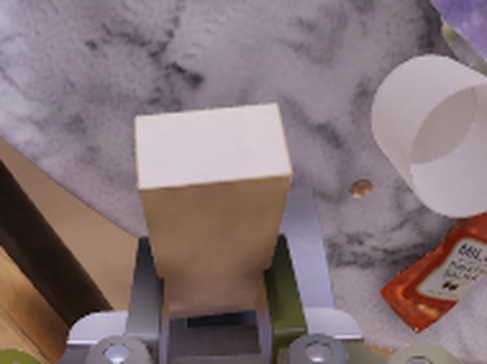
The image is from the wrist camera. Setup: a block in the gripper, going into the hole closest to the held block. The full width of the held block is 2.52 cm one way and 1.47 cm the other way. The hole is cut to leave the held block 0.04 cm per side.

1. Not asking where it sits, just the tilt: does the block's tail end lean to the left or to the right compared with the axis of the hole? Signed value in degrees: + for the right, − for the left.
+1.0
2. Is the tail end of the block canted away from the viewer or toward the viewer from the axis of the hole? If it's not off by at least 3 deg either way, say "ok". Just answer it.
toward
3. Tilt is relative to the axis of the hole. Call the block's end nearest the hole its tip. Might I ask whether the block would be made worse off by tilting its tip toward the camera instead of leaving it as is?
No
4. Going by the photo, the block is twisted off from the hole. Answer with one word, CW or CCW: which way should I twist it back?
CW
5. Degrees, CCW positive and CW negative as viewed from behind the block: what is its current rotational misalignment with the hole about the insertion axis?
3.9°
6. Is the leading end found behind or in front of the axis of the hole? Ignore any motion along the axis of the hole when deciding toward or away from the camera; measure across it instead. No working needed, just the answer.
behind
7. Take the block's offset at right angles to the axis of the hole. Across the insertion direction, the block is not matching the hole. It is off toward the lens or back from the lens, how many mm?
Back from the lens, 1.9 mm.
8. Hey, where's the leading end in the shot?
(211, 290)
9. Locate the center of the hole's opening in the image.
(230, 301)
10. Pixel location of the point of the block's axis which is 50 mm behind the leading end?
(211, 211)
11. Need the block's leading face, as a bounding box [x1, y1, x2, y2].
[163, 260, 260, 319]
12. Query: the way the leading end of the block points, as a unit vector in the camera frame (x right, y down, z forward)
[0.04, 0.57, 0.82]
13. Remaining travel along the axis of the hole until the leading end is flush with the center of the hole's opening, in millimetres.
3.2 mm
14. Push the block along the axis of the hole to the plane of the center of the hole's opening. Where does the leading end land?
(211, 295)
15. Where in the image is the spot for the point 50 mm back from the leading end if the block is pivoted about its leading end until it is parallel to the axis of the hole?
(206, 169)
